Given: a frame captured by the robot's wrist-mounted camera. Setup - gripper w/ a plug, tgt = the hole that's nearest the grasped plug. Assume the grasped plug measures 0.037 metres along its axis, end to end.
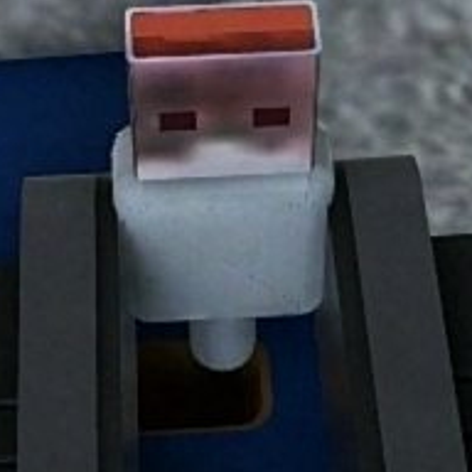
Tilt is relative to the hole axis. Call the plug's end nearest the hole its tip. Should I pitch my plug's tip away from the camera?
Yes.

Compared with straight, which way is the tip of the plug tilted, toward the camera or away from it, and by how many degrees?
Toward the camera, 5.1°

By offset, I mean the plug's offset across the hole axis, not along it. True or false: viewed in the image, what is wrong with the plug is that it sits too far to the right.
True

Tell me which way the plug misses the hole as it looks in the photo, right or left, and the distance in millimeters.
Right, 4.8 millimeters
